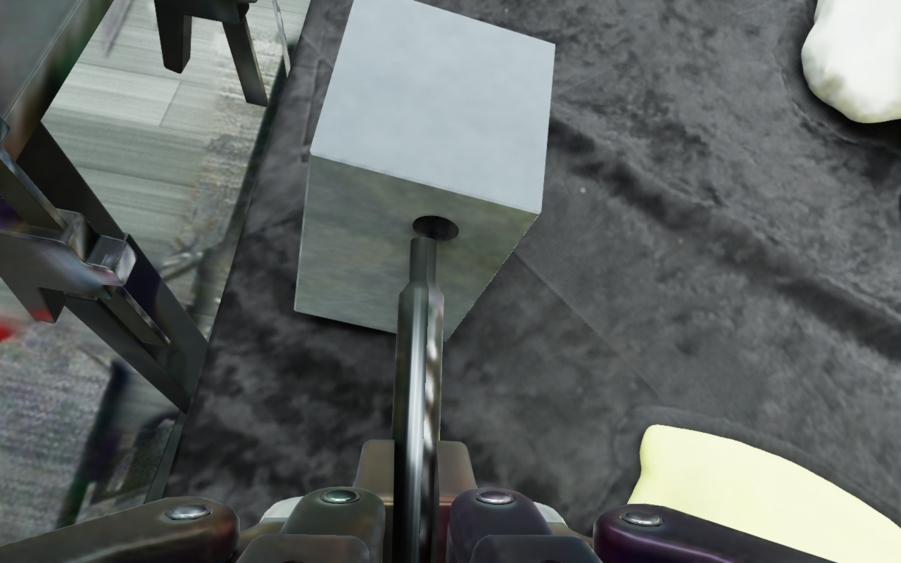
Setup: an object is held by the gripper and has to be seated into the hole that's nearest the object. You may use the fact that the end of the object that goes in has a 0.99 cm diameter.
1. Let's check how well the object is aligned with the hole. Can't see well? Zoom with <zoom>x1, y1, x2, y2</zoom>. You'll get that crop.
<zoom>330, 150, 560, 380</zoom>
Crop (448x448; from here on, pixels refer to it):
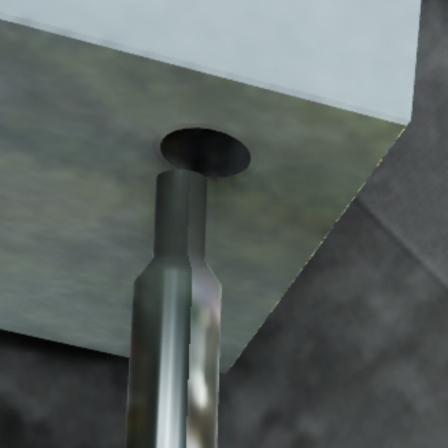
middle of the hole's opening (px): (205, 153)
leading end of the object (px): (181, 179)
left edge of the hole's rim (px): (160, 145)
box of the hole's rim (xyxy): [160, 127, 250, 177]
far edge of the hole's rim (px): (201, 176)
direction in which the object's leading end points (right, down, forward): [0.02, -0.94, 0.33]
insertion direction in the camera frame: [0.13, -0.88, 0.45]
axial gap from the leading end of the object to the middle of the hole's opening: 2.2 mm
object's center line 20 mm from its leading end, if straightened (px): (154, 335)
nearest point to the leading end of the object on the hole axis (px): (202, 169)
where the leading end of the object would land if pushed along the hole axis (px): (184, 163)
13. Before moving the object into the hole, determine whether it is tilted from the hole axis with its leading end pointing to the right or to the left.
left
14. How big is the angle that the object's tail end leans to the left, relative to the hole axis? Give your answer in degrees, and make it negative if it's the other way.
-7
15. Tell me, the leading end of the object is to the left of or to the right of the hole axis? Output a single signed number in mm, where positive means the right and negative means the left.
-2.2
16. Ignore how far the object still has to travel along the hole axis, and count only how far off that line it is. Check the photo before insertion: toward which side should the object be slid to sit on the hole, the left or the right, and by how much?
The right, 2.2 mm
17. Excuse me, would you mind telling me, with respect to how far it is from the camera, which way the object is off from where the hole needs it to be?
Too far from the camera
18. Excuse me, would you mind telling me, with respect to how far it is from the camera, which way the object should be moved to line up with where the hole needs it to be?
Nearer the camera
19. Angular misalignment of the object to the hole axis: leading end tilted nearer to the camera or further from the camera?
nearer
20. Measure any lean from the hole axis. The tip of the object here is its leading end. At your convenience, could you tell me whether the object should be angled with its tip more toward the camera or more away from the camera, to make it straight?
Away
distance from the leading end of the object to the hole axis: 3.8 mm
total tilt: 10°
